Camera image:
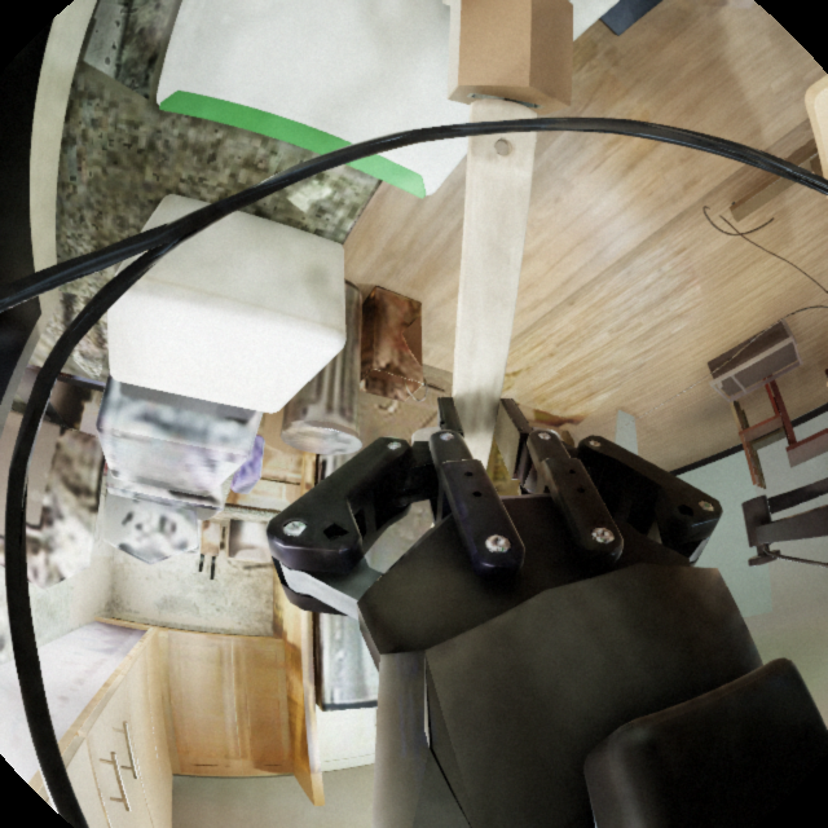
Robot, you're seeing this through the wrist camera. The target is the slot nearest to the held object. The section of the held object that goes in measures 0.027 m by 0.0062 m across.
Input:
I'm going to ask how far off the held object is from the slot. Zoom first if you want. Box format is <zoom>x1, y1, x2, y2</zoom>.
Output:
<zoom>330, 0, 670, 340</zoom>
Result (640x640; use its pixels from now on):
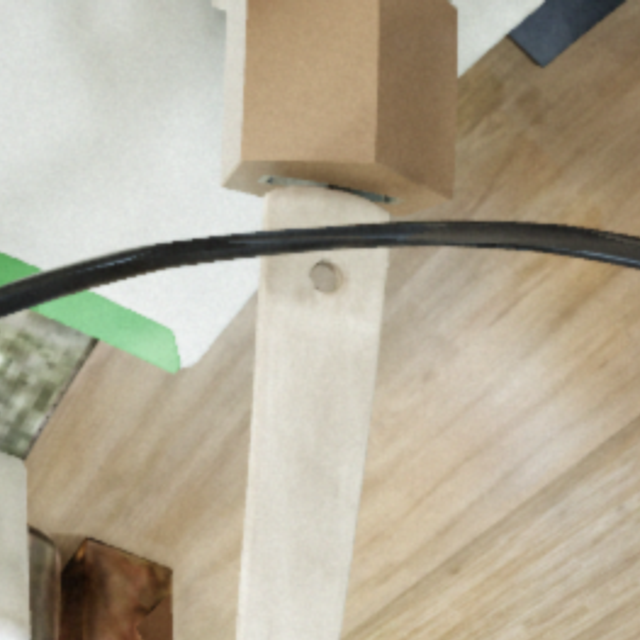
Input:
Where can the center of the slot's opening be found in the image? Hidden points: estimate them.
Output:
[332, 189]
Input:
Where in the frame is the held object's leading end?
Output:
[329, 191]
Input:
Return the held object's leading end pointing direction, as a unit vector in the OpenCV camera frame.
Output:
[0.05, -0.87, -0.48]
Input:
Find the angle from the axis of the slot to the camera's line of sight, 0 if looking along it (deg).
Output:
75
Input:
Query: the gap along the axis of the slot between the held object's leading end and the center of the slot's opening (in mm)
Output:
2.0
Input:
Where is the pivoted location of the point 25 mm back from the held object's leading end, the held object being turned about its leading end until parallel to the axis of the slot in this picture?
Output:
[323, 298]
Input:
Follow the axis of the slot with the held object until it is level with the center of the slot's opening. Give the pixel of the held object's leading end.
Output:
[330, 182]
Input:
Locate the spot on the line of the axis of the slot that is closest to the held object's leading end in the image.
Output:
[332, 197]
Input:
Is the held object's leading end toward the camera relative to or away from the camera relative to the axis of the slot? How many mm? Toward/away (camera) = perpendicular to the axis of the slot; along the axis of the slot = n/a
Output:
Unclear from this view: somewhere between 10.0 mm toward and 0.0 mm. I'd look again from closer, or from another side.
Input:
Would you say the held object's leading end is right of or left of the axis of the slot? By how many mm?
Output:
0.5 mm left
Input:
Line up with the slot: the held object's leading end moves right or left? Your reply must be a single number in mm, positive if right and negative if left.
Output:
+0.5
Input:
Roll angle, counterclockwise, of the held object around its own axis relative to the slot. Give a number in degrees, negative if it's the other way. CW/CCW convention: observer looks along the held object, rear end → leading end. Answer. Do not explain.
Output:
0
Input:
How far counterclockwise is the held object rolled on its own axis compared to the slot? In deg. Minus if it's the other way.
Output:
0
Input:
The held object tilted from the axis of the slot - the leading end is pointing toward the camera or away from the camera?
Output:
away
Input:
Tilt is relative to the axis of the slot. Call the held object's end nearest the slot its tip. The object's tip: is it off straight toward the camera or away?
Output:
Away, by 6°.
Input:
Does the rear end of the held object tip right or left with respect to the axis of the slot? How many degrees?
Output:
1° right
